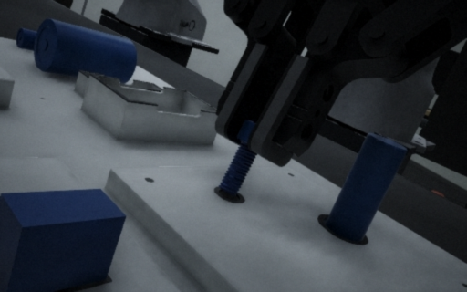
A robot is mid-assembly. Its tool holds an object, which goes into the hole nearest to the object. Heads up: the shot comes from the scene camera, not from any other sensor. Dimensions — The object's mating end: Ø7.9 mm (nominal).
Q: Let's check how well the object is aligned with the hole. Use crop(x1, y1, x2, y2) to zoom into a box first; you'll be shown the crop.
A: crop(170, 130, 270, 230)
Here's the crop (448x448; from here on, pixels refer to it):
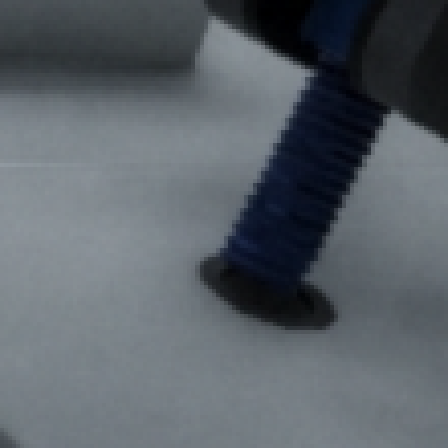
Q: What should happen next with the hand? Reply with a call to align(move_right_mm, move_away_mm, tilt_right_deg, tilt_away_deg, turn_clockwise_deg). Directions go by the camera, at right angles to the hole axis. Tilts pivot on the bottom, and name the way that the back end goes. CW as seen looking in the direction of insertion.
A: align(1.2, 1.4, -5, -15, 0)
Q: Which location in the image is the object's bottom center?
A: (257, 276)
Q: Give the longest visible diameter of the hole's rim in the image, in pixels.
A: 101 px
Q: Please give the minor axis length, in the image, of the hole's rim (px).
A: 38 px
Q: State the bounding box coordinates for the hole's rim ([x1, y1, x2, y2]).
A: [219, 265, 314, 316]
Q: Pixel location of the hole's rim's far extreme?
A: (274, 273)
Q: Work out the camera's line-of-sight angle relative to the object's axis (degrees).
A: 83°
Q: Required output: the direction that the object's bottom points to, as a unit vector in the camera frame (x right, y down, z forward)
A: [-0.45, 0.89, 0.02]
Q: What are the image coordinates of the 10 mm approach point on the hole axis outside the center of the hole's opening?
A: (307, 188)
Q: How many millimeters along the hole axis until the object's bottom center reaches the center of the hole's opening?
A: 1.5 mm
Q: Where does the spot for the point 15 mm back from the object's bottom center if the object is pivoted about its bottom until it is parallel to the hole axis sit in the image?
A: (318, 119)
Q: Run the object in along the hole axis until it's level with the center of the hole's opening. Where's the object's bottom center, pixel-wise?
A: (251, 291)
